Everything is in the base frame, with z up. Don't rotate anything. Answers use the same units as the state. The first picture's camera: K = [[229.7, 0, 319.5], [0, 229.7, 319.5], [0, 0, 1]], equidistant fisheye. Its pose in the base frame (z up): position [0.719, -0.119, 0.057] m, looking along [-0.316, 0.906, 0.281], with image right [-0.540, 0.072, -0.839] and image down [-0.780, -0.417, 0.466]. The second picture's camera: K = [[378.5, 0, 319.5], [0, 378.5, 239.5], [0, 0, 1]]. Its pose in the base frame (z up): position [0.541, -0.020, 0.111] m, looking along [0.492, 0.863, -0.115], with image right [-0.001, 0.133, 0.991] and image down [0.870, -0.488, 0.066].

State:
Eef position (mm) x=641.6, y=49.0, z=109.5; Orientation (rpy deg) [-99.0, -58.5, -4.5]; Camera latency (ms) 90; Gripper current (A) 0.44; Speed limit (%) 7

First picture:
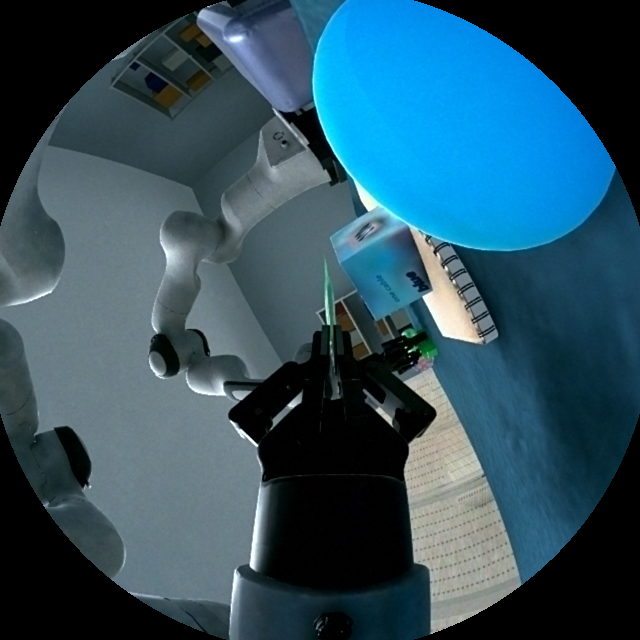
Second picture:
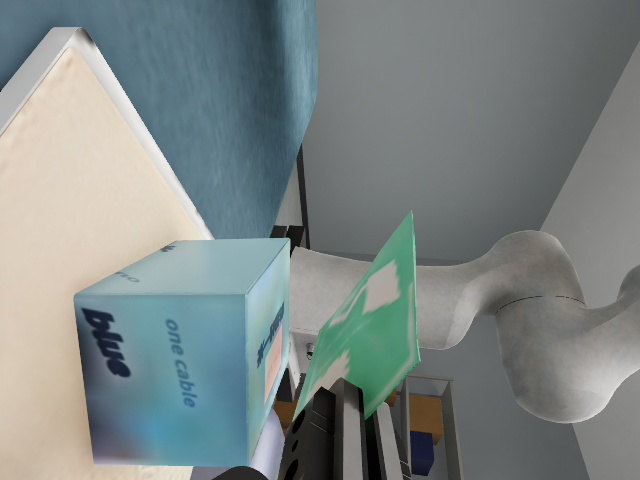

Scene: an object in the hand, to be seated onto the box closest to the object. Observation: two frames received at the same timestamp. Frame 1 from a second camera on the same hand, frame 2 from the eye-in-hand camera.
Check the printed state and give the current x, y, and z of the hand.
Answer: x=641.6, y=49.0, z=109.5
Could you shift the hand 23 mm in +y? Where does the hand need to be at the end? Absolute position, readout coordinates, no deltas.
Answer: x=641.6, y=72.0, z=109.5
